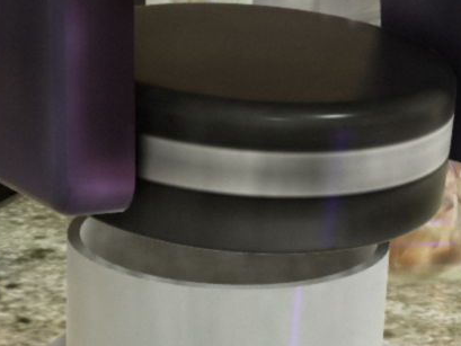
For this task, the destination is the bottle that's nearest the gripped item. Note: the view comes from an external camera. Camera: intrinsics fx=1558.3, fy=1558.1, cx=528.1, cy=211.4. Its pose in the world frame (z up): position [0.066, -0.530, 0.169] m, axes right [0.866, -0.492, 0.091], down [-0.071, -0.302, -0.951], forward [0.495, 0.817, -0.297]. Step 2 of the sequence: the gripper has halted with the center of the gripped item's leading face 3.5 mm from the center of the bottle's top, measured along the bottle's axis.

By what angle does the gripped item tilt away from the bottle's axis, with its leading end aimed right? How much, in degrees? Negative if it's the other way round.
-1
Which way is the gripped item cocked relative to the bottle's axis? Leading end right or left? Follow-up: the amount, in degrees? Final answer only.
Left, 1°
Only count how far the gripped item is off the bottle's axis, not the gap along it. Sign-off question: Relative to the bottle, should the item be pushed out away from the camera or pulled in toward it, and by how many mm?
In toward the camera, 6 mm
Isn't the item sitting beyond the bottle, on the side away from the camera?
Yes
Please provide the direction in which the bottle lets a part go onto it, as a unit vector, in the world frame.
[0.00, 0.00, -1.00]
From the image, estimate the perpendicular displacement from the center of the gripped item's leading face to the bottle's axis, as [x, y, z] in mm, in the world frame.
[-3.8, -5.2, 0.0]
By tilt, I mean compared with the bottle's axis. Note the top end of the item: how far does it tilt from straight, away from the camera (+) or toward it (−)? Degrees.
-3°
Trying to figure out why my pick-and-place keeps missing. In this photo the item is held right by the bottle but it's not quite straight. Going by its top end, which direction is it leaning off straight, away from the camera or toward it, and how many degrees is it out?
Toward the camera, 3°
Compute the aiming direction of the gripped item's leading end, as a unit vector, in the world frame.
[-0.01, 0.06, -1.00]
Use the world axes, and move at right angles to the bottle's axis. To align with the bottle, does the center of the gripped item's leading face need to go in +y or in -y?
-y
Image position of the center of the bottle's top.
(231, 232)
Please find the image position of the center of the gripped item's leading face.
(250, 182)
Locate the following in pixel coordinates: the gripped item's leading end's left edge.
(50, 169)
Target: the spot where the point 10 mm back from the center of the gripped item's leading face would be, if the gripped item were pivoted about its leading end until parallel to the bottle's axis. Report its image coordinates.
(254, 88)
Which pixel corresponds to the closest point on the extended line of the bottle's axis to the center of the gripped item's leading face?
(232, 199)
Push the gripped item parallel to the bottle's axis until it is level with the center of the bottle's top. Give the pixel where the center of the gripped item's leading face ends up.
(249, 214)
